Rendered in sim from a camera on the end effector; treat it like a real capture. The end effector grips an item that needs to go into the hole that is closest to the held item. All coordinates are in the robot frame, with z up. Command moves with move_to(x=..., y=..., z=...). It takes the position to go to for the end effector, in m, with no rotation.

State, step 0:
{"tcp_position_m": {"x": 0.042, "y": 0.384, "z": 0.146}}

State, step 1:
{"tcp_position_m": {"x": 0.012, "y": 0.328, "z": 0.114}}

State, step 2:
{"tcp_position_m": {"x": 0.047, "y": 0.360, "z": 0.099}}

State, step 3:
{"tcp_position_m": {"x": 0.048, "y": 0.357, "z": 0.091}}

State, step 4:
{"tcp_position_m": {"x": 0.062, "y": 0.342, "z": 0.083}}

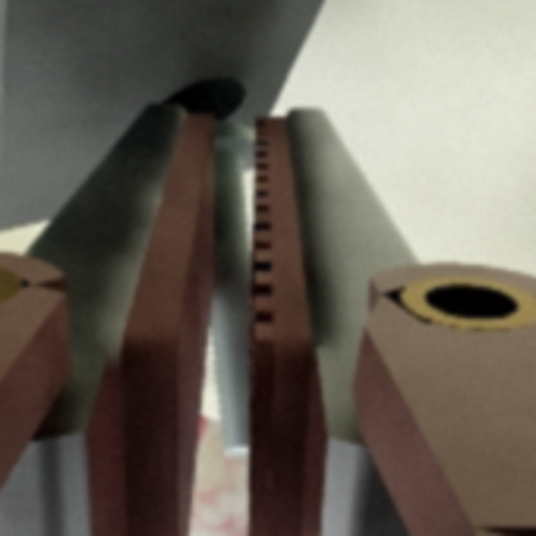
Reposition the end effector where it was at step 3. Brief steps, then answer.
Now at {"x": 0.062, "y": 0.342, "z": 0.083}
Move by {"x": -0.014, "y": 0.015, "z": 0.008}
x: 0.062 - 0.014 = 0.048
y: 0.342 + 0.015 = 0.357
z: 0.083 + 0.008 = 0.091
Answer: move_to(x=0.048, y=0.357, z=0.091)
